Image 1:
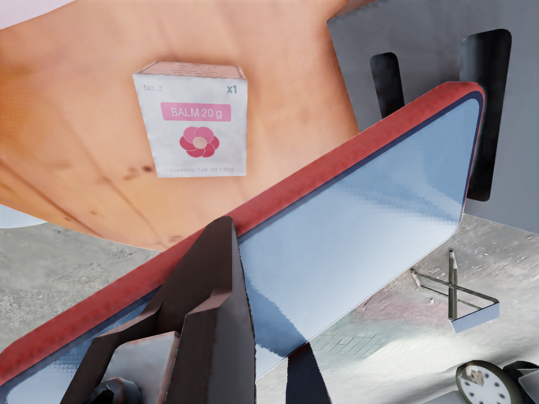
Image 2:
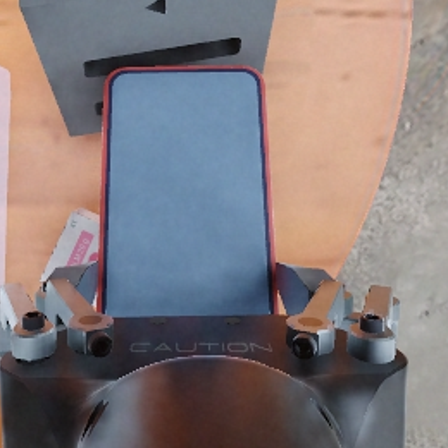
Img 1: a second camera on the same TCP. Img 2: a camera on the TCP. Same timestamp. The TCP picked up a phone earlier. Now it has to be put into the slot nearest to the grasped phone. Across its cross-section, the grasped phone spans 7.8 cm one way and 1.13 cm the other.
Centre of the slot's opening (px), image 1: (477, 137)
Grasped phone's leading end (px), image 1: (460, 165)
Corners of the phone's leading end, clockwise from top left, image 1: (457, 86), (490, 87), (462, 223), (442, 213)
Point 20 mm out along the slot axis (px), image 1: (452, 170)
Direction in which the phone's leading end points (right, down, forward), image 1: [0.84, -0.52, 0.14]
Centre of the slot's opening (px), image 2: (162, 57)
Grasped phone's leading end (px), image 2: (183, 69)
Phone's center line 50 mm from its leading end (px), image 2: (185, 165)
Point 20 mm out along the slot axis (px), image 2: (168, 89)
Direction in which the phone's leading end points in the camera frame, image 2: [0.00, -0.96, 0.27]
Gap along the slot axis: 7.5 mm
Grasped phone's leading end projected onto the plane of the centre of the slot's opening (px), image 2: (181, 58)
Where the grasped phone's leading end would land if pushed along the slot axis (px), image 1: (469, 154)
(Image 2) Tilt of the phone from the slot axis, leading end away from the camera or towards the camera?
Towards
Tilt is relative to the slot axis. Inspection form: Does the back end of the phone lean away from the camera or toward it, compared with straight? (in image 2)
The back end leans 11° away from the camera.
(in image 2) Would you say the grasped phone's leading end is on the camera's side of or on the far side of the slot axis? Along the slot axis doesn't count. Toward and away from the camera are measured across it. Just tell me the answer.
Far side
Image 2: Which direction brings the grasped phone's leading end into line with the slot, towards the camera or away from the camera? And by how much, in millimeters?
Towards, 3.5 mm
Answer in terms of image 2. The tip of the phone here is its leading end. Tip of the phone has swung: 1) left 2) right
2
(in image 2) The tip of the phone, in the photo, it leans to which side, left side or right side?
right
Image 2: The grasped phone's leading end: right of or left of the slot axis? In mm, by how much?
Right, 9.2 mm
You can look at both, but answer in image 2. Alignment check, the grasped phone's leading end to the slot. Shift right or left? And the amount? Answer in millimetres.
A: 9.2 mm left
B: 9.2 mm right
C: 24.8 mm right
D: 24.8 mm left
A
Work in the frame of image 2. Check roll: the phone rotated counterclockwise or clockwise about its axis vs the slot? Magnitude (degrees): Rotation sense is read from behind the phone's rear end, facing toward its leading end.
Clockwise, 1 degree
